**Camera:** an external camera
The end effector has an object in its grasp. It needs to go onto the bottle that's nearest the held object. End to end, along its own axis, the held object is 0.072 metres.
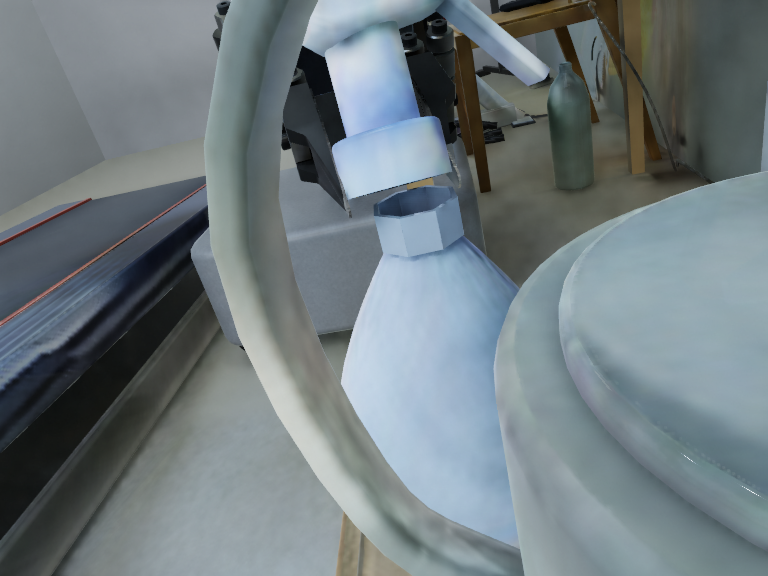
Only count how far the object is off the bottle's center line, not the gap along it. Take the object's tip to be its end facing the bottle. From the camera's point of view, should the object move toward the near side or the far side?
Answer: Toward the far side.

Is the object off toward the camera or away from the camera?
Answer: toward the camera

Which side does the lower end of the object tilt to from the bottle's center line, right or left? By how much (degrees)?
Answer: right, 2°

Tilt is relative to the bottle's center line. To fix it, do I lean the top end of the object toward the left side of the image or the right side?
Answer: Right side

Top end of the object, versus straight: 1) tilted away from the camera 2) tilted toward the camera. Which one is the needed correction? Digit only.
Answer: 2

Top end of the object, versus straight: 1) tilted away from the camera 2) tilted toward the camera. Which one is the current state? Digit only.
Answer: 1

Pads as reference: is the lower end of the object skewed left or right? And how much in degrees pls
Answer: 0°
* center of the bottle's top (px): (413, 200)
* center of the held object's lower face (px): (398, 186)
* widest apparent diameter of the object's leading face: 111 px
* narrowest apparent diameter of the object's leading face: 1 px
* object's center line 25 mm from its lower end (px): (376, 100)
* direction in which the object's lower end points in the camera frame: [0.26, 0.95, 0.16]
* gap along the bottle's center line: 6.4 mm
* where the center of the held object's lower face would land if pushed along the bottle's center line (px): (403, 206)
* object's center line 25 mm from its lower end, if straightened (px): (378, 99)
